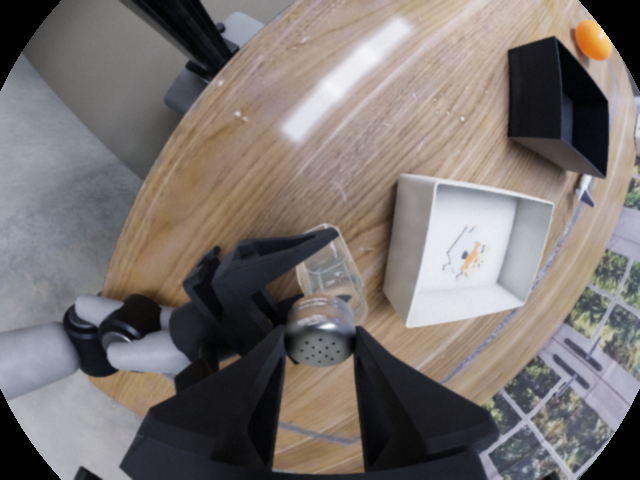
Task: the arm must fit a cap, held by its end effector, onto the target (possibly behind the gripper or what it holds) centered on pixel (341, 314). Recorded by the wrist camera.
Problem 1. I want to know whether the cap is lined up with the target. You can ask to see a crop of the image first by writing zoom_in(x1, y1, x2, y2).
zoom_in(200, 230, 400, 430)
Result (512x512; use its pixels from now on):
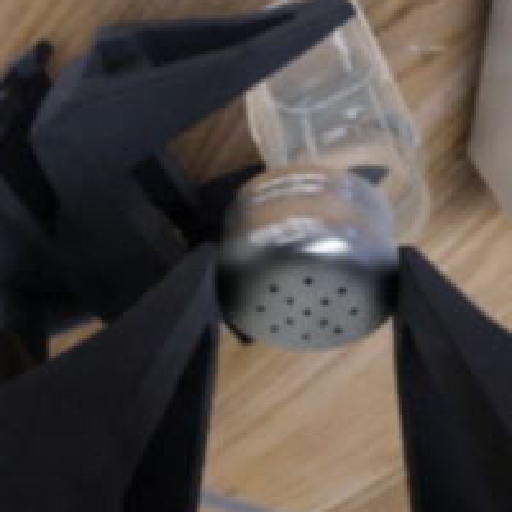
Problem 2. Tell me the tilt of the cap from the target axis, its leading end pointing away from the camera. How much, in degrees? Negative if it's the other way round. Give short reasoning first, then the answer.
Leading end at (308, 229)
20 mm back along its center line: (307, 307)
If it were straight, that would be at (321, 298)
The difference has a component of 6.5 px farther from the camera
At about 4.01 px/mm, that's 6.5 / 4.01 = 1.6 mm
Its tail end leans asin(1.6 / 20) = 5° that way, so its leading end points closer to the camera
So: -5
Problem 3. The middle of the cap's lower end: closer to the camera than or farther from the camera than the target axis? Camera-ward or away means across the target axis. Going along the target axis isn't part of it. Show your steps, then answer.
Leading end at (308, 229), target at (361, 215)
Gap along the axis ≈ 5.6 mm
Pushed straight on, it lands at (305, 212)
Its miss has a component of 15.8 px closer to the camera
Scale that way ≈ 3.8 px/mm
Offset = 15.8 / 3.8 = 4.2 mm
So: closer
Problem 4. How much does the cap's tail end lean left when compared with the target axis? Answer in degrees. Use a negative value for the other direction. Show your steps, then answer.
Leading end at (308, 229)
20 mm back along its center line: (307, 307)
If it were straight, that would be at (321, 298)
The difference has a component of 15.9 px left
At about 5.82 px/mm, that's 15.9 / 5.82 = 2.7 mm
Its tail end leans asin(2.7 / 20) = 8° that way, so its leading end points right
So: 8
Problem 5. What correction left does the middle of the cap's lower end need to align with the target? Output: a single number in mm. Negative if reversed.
-10.9
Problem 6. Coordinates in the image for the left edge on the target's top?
(290, 232)
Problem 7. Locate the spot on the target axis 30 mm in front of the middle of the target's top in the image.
(391, 317)
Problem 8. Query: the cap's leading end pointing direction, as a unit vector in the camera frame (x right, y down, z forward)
[0.01, -0.43, 0.90]
